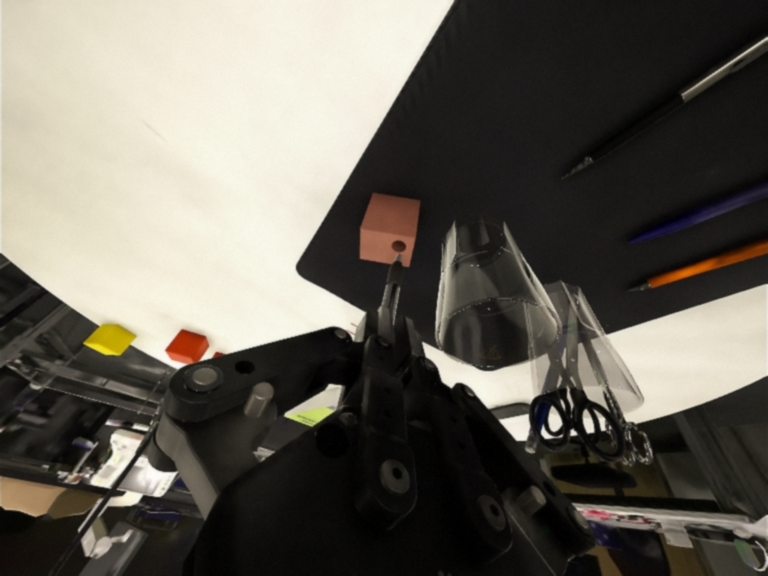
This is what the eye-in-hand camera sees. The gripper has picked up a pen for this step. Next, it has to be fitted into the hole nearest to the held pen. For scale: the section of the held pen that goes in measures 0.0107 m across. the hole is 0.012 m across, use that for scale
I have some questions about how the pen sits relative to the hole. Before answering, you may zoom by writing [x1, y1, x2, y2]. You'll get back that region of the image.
[340, 220, 440, 320]
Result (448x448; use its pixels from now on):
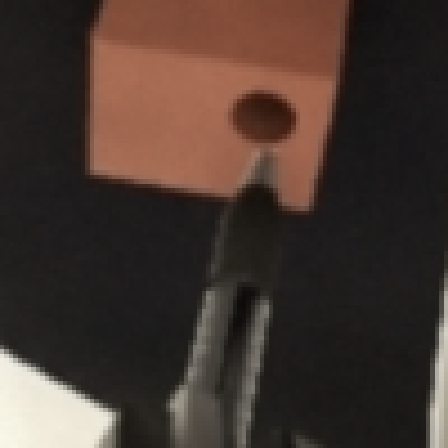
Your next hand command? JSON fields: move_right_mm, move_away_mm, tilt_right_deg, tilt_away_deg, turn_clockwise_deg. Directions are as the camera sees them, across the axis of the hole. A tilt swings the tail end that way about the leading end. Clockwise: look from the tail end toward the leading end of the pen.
{"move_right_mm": -1.9, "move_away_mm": -3.7, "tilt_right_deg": 1, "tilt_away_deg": 5, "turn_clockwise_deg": 0}
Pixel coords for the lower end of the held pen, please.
(267, 155)
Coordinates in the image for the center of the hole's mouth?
(263, 118)
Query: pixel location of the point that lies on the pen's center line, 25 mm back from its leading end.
(249, 243)
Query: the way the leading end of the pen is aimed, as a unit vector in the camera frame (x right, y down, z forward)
[0.16, -0.68, 0.72]
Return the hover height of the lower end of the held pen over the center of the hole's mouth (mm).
5.4 mm
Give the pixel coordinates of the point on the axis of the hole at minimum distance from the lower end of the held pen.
(259, 137)
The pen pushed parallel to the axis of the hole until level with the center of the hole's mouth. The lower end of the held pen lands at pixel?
(270, 135)
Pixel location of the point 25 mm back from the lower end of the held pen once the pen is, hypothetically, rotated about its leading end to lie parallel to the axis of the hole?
(249, 254)
